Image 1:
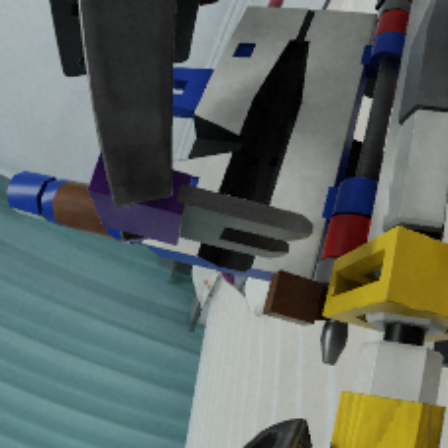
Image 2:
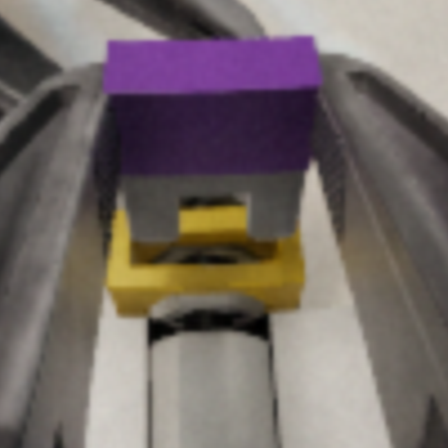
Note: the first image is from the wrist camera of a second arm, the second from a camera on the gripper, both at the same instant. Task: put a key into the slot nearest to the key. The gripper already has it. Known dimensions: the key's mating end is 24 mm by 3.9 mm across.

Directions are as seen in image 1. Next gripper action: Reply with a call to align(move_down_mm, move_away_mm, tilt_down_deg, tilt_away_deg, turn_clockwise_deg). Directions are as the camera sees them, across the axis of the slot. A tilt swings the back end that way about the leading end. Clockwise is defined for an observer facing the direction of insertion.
align(2.9, -2.5, -6, 1, 0)
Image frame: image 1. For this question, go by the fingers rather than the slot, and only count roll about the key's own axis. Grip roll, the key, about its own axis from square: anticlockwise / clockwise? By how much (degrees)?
Clockwise, 1°
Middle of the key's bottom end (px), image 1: (297, 242)
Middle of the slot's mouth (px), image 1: (355, 275)
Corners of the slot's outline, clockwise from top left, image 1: (336, 271), (385, 248), (379, 279), (331, 296)
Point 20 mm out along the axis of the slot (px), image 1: (267, 246)
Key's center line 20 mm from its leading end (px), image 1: (205, 219)
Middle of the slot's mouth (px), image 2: (204, 248)
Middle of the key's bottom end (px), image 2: (213, 237)
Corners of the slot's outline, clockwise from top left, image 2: (130, 232), (278, 227), (282, 261), (129, 266)
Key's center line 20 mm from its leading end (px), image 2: (213, 169)
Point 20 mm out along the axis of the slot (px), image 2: (201, 201)
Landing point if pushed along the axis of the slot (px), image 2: (214, 266)
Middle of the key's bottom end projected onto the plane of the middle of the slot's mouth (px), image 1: (355, 261)
